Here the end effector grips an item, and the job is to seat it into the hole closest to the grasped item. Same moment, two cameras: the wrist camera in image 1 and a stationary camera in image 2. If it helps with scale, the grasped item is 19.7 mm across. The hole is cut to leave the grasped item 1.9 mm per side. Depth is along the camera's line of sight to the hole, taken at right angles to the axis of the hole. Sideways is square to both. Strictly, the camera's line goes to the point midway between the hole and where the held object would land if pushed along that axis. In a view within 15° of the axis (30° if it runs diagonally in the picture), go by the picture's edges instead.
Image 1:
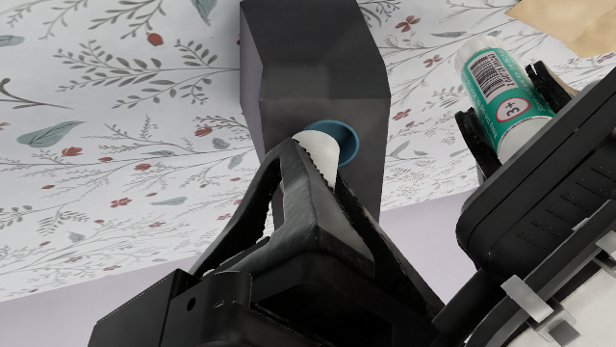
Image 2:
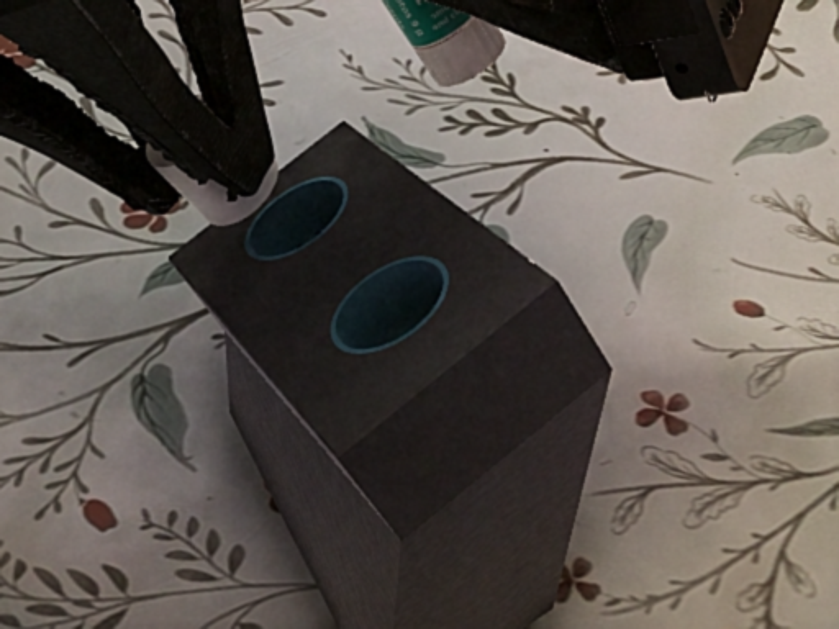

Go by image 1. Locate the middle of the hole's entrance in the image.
(327, 145)

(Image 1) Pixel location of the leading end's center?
(314, 148)

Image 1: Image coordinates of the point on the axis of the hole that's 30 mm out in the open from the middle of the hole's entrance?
(329, 197)

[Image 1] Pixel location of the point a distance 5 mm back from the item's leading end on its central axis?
(312, 157)

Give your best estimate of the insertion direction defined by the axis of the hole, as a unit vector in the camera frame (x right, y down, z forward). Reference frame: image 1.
[0.02, -0.68, 0.73]

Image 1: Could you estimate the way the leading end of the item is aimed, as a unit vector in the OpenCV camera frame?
[0.14, -0.76, 0.63]

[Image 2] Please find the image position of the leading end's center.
(240, 188)

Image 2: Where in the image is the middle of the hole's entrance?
(295, 217)

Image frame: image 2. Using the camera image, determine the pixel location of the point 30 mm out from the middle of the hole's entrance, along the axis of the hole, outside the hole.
(221, 112)

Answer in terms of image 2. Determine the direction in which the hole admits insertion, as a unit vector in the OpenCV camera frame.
[0.47, 0.69, 0.55]

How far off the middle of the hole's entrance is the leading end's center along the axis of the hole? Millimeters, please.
10.1 mm

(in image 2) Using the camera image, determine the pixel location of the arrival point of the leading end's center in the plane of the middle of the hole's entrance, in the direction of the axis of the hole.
(264, 222)

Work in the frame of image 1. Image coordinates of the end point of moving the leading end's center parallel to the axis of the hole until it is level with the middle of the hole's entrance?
(314, 132)

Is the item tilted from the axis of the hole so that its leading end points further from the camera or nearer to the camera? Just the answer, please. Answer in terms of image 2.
Further

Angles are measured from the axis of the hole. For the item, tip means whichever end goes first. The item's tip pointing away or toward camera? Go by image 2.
away

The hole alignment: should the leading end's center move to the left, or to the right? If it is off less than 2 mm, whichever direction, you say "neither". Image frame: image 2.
Right

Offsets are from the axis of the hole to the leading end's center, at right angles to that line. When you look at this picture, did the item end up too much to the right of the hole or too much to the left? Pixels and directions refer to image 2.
left

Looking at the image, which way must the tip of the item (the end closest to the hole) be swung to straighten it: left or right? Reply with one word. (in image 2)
left

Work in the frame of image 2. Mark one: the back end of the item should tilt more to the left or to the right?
right

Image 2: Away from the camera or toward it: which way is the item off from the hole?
away

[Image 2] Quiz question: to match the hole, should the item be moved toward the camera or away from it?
Toward it
